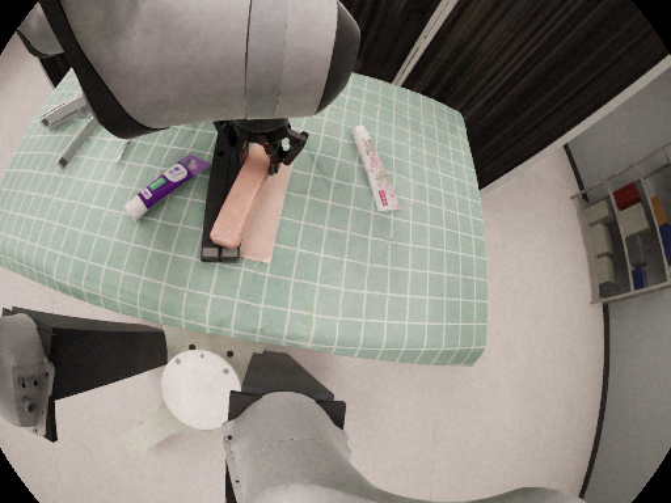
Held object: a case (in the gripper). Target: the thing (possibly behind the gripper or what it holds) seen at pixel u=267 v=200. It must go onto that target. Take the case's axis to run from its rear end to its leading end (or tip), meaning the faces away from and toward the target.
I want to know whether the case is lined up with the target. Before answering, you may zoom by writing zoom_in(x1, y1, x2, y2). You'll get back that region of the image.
zoom_in(70, 50, 310, 290)
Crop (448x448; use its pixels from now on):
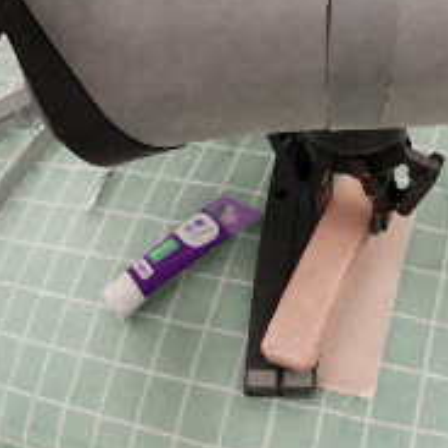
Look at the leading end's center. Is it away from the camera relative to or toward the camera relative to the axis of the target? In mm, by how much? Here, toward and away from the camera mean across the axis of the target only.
Can't tell exactly from this view: probably between 6.0 mm away and 17.0 mm away. A closer look or another angle would help.
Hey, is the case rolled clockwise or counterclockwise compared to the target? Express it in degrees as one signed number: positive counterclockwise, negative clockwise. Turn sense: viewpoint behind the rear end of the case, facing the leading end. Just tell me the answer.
-9
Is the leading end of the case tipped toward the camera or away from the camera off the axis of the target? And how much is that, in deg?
Away, 1°
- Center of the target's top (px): (367, 281)
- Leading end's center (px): (330, 261)
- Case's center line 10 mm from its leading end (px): (330, 256)
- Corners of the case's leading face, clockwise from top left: (352, 170), (396, 184), (310, 376), (259, 357)
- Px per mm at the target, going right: 1.1
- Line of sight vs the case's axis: 29°
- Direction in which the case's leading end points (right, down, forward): [-0.24, 0.27, 0.93]
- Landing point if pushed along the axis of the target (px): (331, 271)
